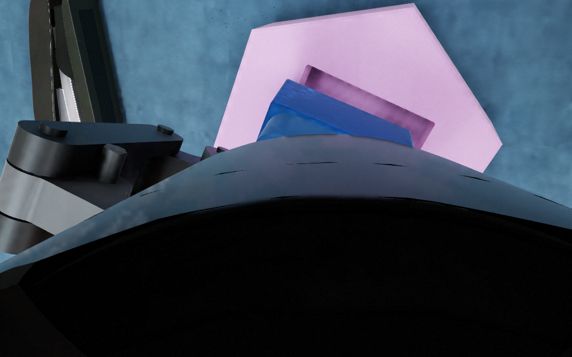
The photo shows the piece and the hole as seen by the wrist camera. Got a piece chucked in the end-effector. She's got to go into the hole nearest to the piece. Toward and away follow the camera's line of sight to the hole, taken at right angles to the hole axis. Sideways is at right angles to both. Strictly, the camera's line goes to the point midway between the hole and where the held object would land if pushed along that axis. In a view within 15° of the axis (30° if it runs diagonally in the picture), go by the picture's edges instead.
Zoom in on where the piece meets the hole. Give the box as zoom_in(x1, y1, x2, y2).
zoom_in(200, 0, 510, 310)
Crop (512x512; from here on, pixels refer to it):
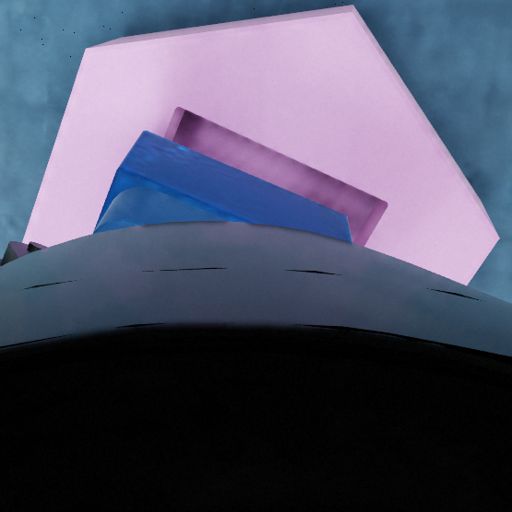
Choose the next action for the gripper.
Swing the piece's rear end 6 deg to the left, pivoting on its leading end. Shift the piece 7 mm to the right and 3 mm nearer to the camera. Then push it straight in.
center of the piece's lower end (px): (202, 264)
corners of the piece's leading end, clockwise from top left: (143, 128), (348, 215), (254, 382), (75, 307)
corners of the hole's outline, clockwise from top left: (176, 105), (389, 203), (284, 380), (101, 292)
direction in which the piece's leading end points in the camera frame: [0.17, -0.45, 0.88]
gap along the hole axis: 12 mm
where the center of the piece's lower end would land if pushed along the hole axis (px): (210, 250)
